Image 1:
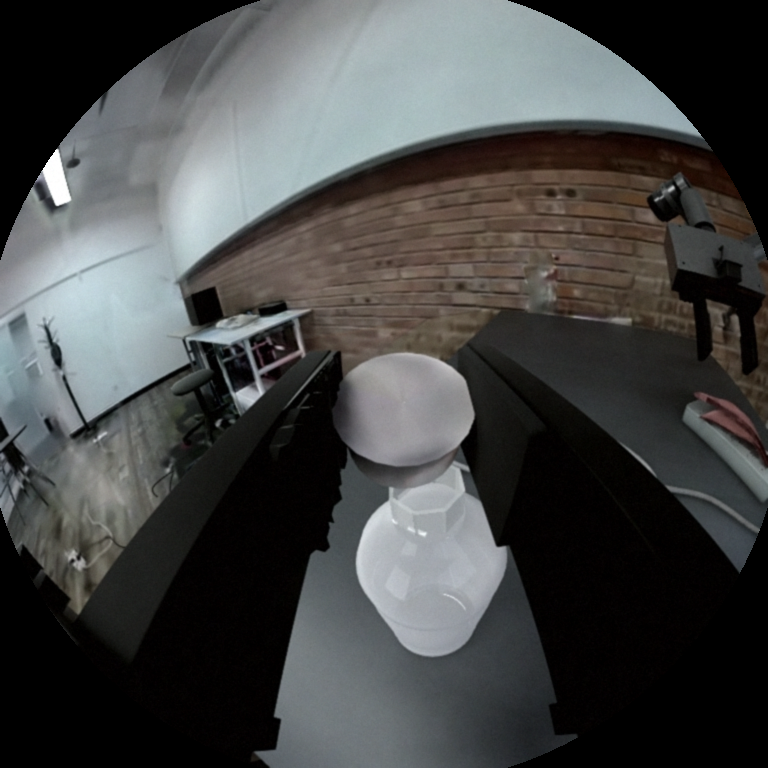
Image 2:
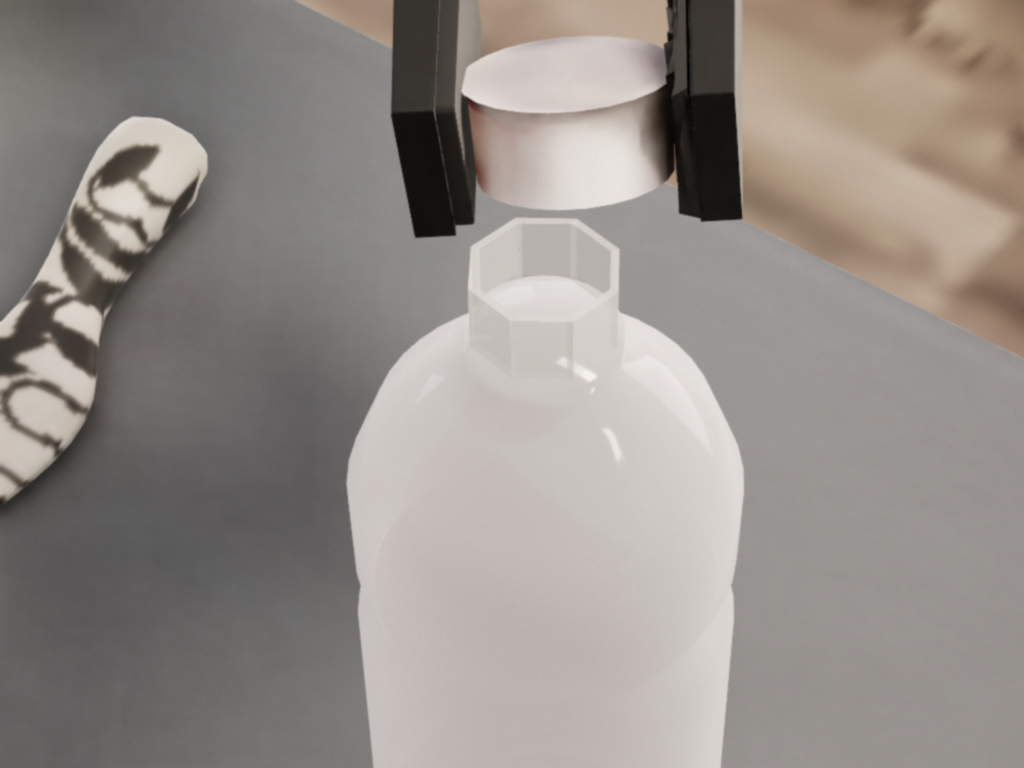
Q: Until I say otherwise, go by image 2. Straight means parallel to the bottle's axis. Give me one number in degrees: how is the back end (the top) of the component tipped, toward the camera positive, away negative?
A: -20°
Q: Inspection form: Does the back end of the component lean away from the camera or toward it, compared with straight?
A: The back end leans 20° away from the camera.
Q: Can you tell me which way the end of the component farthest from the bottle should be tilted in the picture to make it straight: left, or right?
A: Right
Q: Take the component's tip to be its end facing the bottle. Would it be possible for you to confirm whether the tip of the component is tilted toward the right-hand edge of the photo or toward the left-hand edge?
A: It is tilted toward the right-hand edge.
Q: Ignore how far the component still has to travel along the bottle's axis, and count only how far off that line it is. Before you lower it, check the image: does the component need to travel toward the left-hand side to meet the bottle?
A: Yes
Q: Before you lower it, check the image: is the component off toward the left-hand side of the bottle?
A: No
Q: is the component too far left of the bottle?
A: no
